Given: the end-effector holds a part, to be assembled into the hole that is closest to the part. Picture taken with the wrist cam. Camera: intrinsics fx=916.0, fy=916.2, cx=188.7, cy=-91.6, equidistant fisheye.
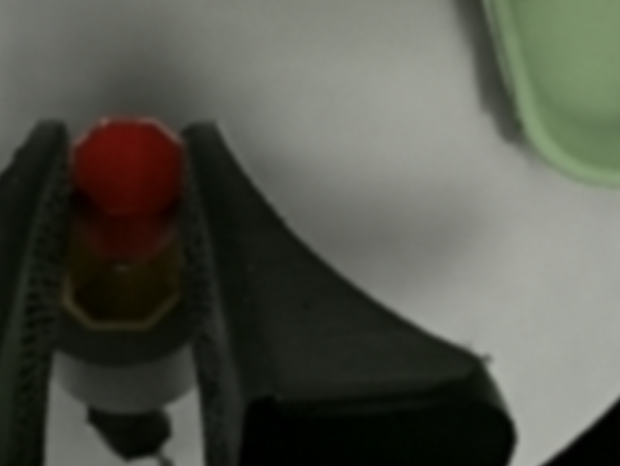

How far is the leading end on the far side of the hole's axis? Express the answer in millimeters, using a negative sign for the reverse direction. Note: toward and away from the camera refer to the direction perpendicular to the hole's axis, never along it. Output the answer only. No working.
-0.8
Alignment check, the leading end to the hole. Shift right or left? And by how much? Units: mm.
0.3 mm left
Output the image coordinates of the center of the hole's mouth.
(119, 267)
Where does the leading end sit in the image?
(120, 266)
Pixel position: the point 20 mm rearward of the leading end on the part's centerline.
(126, 212)
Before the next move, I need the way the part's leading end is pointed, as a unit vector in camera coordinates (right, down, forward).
[-0.10, 0.74, 0.67]
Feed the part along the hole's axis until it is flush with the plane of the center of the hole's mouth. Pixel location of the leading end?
(121, 271)
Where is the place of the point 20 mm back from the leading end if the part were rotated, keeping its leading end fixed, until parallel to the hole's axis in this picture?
(113, 211)
